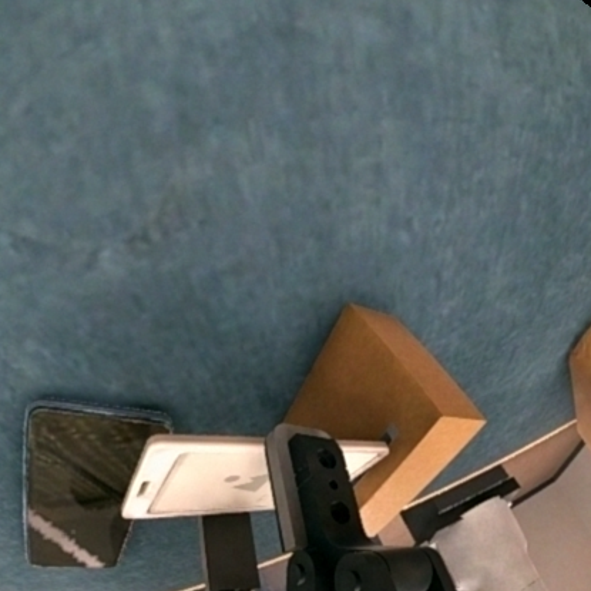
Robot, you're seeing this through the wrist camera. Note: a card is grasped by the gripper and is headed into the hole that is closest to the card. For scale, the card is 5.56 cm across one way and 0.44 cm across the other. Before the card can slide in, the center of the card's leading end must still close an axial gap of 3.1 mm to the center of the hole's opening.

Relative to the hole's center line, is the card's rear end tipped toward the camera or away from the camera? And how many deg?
Toward, 4 deg
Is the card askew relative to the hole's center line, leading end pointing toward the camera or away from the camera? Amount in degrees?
Away, 4 deg
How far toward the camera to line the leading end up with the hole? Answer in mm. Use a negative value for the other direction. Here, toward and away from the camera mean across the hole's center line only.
0.9
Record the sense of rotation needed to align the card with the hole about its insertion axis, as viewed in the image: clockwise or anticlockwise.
anticlockwise
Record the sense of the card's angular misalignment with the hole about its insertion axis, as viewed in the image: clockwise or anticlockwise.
clockwise
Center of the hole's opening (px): [355, 478]
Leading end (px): [348, 477]
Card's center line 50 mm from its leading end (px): [250, 481]
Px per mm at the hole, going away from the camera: 1.5
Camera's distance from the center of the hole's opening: 17.0 cm
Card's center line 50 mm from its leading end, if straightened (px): [246, 482]
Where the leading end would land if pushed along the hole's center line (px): [353, 476]
